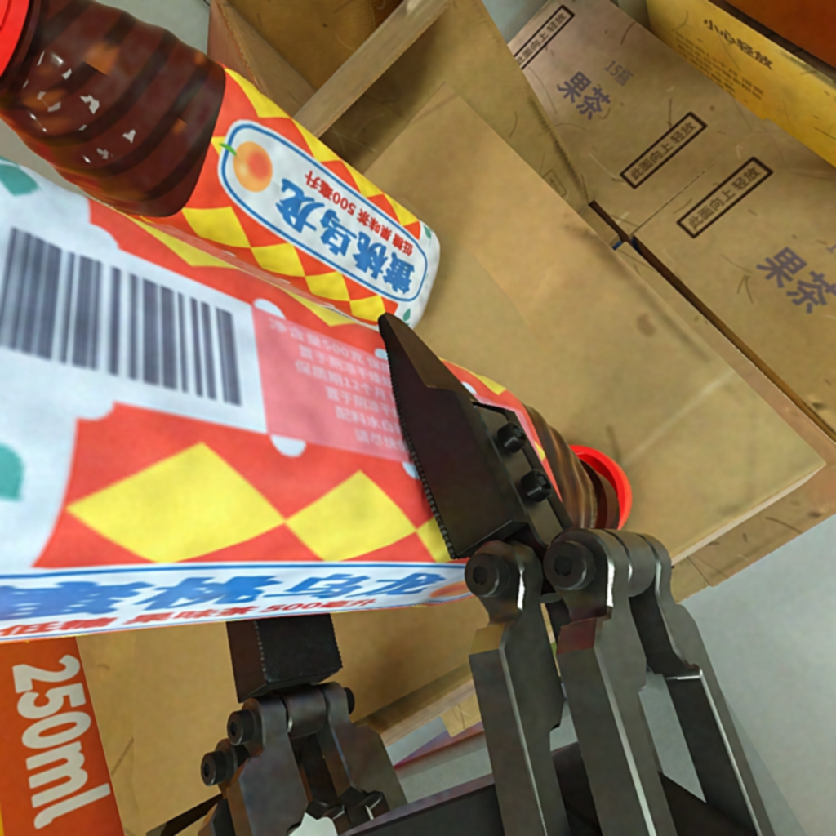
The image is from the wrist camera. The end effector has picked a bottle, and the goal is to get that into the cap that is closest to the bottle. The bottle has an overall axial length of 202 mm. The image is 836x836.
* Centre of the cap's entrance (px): [572, 495]
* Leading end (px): [575, 512]
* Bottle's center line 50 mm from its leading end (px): [494, 498]
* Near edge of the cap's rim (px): [618, 497]
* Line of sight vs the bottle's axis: 29°
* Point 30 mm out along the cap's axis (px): [548, 492]
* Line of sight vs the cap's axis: 16°
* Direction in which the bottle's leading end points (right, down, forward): [0.69, 0.20, 0.70]
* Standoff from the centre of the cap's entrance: 13 mm
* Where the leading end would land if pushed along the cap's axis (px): [585, 512]
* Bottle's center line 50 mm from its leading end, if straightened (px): [527, 511]

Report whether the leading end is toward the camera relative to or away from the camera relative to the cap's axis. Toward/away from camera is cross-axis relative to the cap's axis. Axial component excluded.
Toward

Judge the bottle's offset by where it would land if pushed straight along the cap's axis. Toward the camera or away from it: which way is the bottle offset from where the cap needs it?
Toward

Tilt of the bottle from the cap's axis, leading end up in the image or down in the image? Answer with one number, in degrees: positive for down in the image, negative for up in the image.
4

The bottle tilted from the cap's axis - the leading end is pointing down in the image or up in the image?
Down

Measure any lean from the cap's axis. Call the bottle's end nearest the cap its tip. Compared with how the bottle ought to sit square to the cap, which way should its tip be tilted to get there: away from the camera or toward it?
Away from the camera

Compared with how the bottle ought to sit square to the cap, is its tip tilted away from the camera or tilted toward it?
Toward it
